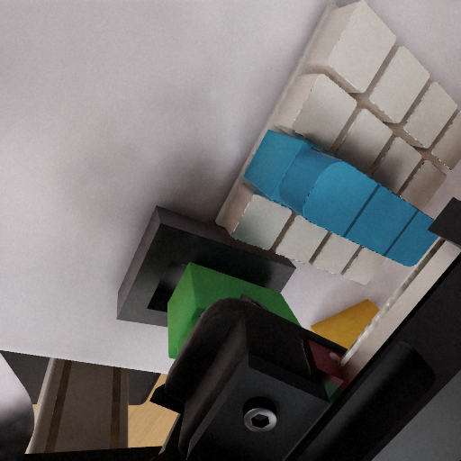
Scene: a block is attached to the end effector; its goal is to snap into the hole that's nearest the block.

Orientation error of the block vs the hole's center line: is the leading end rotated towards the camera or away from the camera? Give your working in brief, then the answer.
Leading end at [226, 298]
10 mm back along its center line: [230, 309]
If it were straight, that would be at [232, 310]
The difference has a component of 1.1 px towards the camera
At about 1.29 px/mm, that's 1.1 / 1.29 = 0.9 mm
Its tail end leans asin(0.9 / 10) = 5° that way, so its leading end points away from the camera
=> Away

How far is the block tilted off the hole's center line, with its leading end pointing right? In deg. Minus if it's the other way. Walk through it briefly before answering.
Leading end at [226, 298]
10 mm back along its center line: [230, 309]
If it were straight, that would be at [232, 310]
The difference has a component of 1.4 px left
At about 1.82 px/mm, that's 1.4 / 1.82 = 0.8 mm
Its tail end leans asin(0.8 / 10) = 5° that way, so its leading end points right
=> 5

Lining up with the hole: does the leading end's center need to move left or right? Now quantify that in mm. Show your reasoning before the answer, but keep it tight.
Leading end at [226, 298], hole at [209, 296]
Gap along the axis ≈ 7.5 mm
Pushed straight in, it lands at [223, 290]
Its miss has a component of 14.6 px right
Scale that way ≈ 1.67 px/mm
Offset = 14.6 / 1.67 = 8.7 mm
=> 8.7 mm left

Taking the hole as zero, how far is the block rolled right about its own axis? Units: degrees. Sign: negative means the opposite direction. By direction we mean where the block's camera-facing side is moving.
1

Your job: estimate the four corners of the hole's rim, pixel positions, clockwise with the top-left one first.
[170, 260], [265, 286], [241, 325], [146, 308]

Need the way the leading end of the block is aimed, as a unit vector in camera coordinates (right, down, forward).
[-0.21, -0.40, 0.89]

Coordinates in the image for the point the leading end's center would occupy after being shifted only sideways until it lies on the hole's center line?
[213, 304]
